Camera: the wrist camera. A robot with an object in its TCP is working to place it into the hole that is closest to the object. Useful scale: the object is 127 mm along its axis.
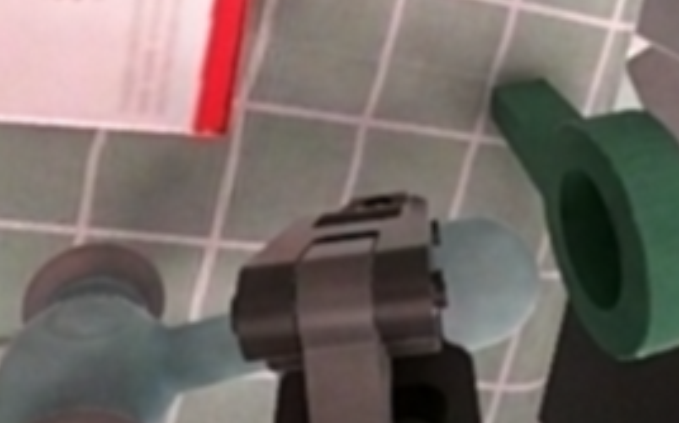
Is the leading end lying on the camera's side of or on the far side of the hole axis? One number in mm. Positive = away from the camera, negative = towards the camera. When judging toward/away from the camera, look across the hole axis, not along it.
4.6
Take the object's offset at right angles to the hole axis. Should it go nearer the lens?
Yes
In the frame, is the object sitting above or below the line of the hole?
Below
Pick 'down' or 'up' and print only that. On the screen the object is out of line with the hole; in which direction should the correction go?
up
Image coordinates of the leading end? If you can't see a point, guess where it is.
(535, 264)
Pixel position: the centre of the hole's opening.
(588, 238)
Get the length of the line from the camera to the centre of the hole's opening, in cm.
22.3 cm
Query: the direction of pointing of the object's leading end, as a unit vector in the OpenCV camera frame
[0.95, -0.16, 0.28]
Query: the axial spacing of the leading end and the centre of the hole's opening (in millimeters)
14.1
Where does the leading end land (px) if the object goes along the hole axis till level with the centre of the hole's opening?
(585, 252)
